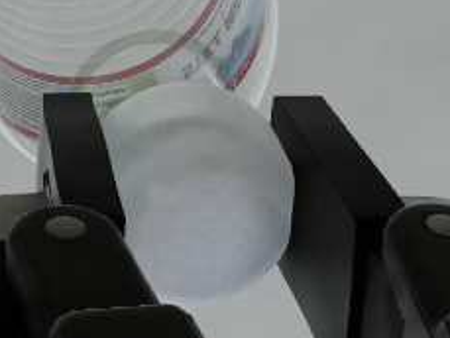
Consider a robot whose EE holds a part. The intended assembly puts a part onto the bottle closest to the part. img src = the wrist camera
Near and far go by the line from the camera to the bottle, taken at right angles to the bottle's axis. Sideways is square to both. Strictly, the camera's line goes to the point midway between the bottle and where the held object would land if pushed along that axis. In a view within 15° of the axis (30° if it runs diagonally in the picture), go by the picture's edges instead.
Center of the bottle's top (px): [164, 143]
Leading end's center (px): [180, 176]
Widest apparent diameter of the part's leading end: 205 px
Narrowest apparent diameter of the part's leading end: 185 px
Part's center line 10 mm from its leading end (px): [194, 209]
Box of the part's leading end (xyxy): [79, 80, 281, 268]
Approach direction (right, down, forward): [-0.09, -0.31, 0.95]
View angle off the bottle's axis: 31°
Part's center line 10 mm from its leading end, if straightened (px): [196, 215]
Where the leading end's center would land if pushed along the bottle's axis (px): [162, 132]
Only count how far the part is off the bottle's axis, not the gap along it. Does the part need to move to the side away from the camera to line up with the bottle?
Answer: Yes
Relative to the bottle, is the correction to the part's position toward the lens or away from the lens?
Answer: Away from the lens
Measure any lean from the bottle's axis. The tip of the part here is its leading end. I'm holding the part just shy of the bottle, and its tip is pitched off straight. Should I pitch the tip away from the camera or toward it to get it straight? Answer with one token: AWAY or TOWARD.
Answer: TOWARD
